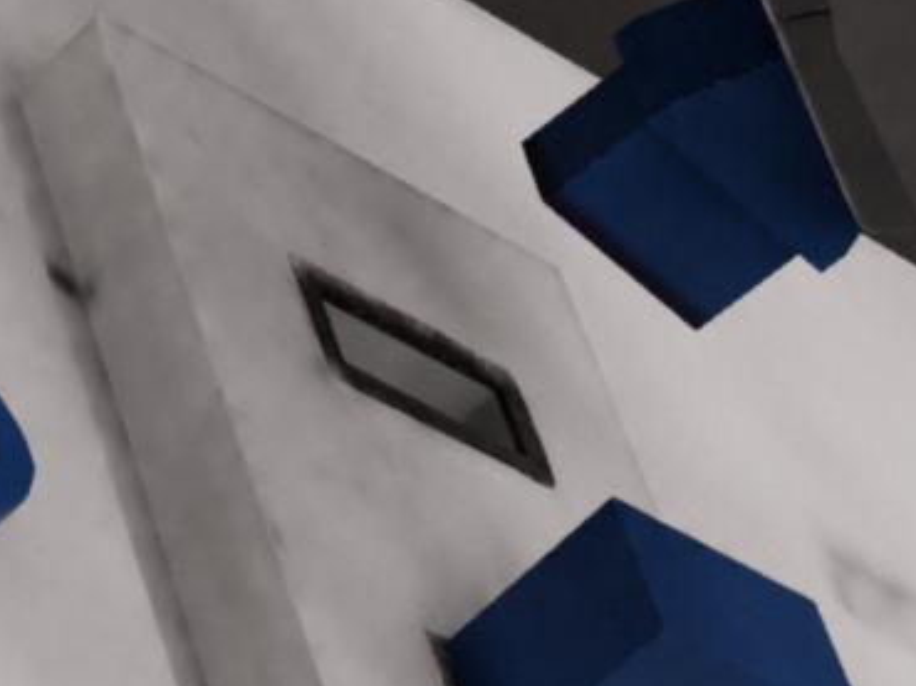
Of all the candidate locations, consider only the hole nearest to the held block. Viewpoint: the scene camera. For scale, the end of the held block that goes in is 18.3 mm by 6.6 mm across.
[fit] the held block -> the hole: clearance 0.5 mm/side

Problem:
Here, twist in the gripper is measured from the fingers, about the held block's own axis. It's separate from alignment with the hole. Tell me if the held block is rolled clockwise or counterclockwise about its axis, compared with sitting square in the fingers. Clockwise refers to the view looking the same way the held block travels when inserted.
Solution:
clockwise
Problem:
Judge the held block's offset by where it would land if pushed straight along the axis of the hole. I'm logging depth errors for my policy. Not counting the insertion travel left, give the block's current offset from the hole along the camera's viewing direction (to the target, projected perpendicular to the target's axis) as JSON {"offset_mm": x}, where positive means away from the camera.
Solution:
{"offset_mm": 1.4}
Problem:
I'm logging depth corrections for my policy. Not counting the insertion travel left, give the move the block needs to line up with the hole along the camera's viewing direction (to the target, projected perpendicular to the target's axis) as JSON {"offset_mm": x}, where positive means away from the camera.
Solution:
{"offset_mm": -1.4}
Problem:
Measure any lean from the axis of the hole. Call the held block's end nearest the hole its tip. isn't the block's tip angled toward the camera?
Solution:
yes
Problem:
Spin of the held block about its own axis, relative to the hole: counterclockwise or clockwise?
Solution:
clockwise
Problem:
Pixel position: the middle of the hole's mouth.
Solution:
(424, 373)
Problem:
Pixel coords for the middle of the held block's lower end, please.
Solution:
(609, 238)
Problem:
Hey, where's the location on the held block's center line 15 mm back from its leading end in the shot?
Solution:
(775, 111)
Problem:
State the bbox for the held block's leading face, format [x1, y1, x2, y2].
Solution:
[520, 142, 696, 332]
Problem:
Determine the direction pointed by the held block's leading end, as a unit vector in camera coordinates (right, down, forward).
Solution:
[-0.76, 0.59, 0.29]
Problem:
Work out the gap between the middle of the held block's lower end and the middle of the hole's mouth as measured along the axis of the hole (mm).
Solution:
16.8 mm
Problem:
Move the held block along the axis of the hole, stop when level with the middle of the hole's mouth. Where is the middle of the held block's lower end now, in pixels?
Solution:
(445, 385)
